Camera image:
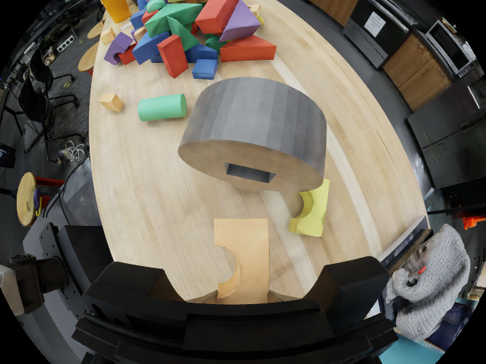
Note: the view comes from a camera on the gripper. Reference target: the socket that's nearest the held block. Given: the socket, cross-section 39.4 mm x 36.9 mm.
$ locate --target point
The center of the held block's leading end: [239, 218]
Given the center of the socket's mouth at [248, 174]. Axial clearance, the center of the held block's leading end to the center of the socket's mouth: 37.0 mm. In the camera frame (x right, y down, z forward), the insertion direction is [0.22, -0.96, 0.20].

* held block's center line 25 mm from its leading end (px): [239, 249]
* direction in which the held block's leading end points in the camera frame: [-0.02, -0.98, 0.21]
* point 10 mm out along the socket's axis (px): [246, 185]
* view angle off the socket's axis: 75°
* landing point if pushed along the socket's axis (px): [249, 173]
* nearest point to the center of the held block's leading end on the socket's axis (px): [238, 218]

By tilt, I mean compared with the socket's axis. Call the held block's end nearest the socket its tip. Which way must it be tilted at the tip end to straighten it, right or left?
right

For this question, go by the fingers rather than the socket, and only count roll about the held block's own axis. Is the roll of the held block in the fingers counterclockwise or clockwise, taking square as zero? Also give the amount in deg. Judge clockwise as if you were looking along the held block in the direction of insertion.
6° clockwise

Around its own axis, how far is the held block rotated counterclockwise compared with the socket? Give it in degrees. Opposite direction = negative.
-4

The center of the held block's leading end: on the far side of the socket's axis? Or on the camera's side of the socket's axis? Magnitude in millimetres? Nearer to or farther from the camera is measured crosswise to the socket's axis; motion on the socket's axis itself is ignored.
Unclear from this view: somewhere between 3.0 mm to the camera's side and 11.0 mm to the far side. I'd look again from closer, or from another side.
